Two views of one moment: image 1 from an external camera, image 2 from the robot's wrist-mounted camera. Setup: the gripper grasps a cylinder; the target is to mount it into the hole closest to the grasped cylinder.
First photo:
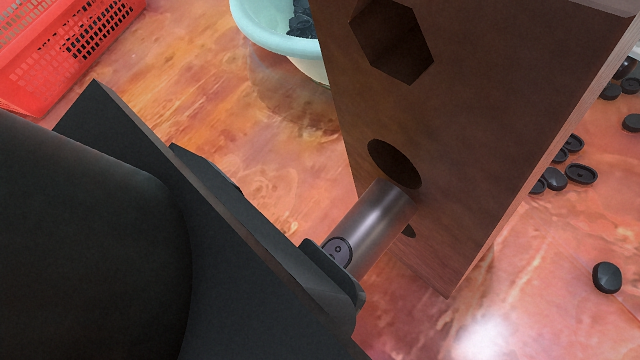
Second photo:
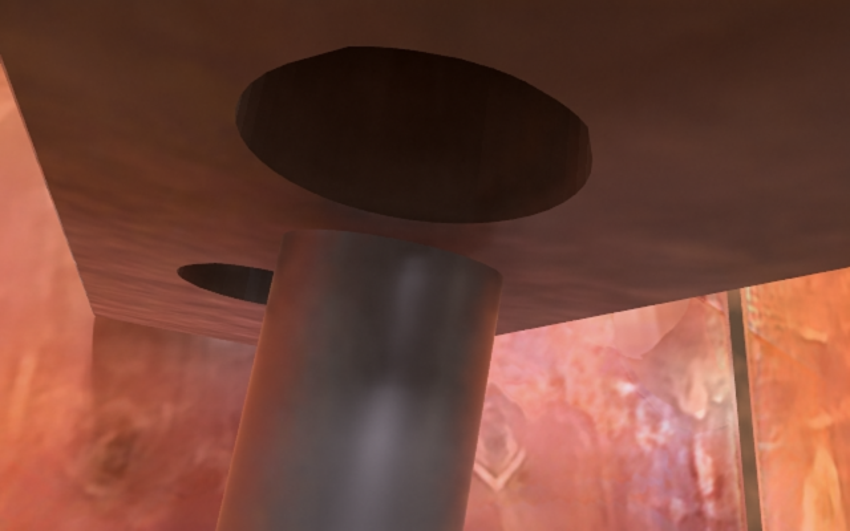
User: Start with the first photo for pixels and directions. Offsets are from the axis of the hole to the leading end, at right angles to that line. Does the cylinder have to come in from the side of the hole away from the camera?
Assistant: Yes
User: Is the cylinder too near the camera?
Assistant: No
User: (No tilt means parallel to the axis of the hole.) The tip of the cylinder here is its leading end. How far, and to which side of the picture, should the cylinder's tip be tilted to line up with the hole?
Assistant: 2° to the right
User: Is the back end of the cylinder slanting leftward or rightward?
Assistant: It slants rightward.
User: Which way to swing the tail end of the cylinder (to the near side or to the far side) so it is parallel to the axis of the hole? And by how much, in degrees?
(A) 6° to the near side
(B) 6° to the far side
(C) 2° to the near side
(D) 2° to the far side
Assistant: A
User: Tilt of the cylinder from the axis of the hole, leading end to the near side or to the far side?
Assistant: near side
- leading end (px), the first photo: (397, 194)
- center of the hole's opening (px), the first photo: (393, 164)
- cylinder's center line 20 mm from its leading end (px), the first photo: (367, 229)
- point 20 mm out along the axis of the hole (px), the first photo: (360, 199)
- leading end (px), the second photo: (393, 261)
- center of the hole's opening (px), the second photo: (414, 158)
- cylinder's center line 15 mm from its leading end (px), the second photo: (364, 410)
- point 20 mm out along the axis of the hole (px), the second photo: (375, 414)
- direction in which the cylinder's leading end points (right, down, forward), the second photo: [0.18, -0.97, 0.17]
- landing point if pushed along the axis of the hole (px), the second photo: (399, 223)
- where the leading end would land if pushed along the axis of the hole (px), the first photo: (403, 187)
